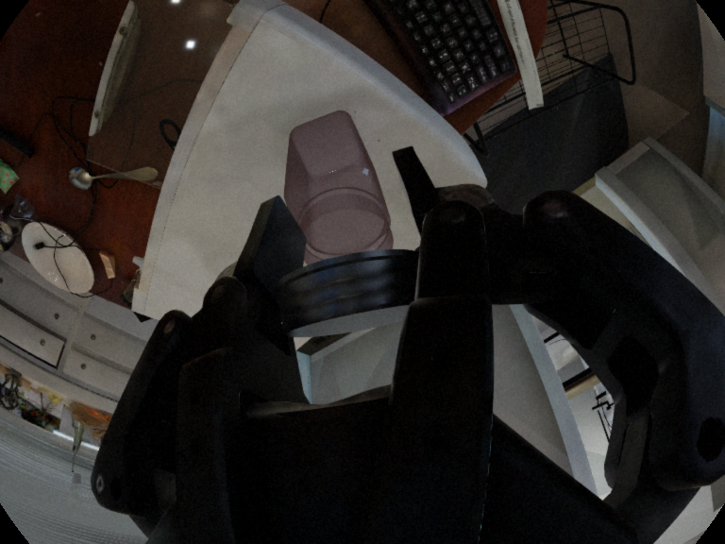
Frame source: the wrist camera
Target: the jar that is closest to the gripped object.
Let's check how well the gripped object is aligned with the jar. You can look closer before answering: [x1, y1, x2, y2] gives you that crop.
[220, 30, 560, 370]
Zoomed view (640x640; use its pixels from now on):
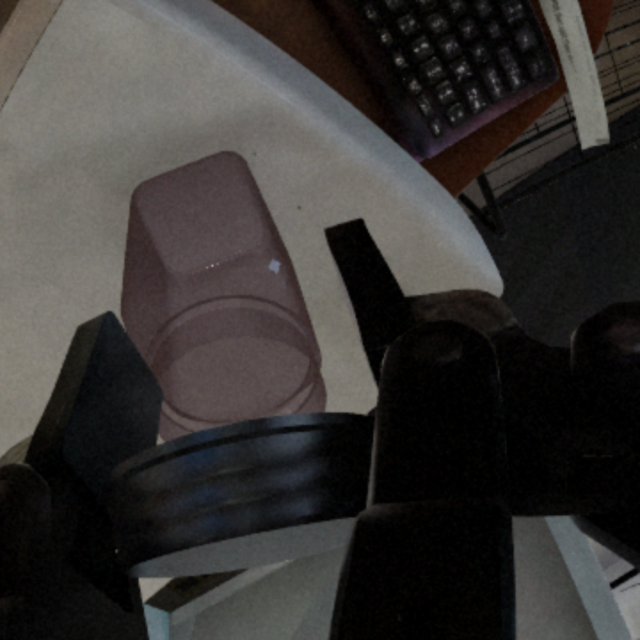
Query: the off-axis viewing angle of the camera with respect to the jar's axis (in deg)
43.5
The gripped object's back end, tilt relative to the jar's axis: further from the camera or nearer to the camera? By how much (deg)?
25.7° further
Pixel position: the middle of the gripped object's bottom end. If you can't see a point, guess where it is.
(251, 471)
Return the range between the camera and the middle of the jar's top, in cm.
11.7 cm
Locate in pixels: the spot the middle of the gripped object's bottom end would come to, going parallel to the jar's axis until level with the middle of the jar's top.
(233, 337)
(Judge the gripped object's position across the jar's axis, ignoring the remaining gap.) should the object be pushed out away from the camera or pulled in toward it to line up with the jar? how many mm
pushed out away from the camera, 18.7 mm
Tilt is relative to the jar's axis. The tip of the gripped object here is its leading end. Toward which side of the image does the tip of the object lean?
Left
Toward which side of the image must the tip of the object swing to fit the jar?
Right
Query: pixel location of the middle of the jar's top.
(240, 409)
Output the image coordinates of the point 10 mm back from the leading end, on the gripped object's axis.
(264, 539)
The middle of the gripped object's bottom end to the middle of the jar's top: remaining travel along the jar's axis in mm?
32.8 mm
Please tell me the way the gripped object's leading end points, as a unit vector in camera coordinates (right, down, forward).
[-0.19, -0.94, 0.27]
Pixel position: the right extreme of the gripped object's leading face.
(398, 443)
